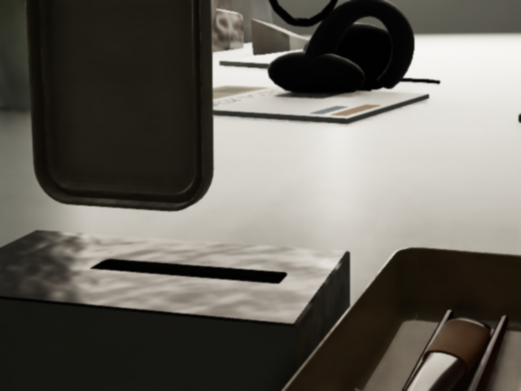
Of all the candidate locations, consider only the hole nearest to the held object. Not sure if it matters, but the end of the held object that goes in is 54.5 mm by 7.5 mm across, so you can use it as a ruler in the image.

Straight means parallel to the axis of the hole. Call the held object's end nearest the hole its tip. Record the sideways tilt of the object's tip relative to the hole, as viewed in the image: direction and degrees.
Left, 1.6°
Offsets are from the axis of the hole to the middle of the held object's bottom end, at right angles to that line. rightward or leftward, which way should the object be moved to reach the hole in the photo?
rightward
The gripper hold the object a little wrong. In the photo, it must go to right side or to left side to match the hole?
Right side
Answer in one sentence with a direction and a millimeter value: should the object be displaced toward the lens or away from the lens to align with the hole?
It should be displaced 12.6 mm toward the lens.
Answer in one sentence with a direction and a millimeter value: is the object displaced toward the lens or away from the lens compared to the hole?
It is displaced 12.6 mm away from the lens.
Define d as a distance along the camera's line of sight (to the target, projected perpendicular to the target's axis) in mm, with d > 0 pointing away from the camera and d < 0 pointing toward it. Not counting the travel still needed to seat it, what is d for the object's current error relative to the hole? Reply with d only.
12.6
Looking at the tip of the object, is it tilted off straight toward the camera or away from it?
Toward
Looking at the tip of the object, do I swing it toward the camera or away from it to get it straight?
Away
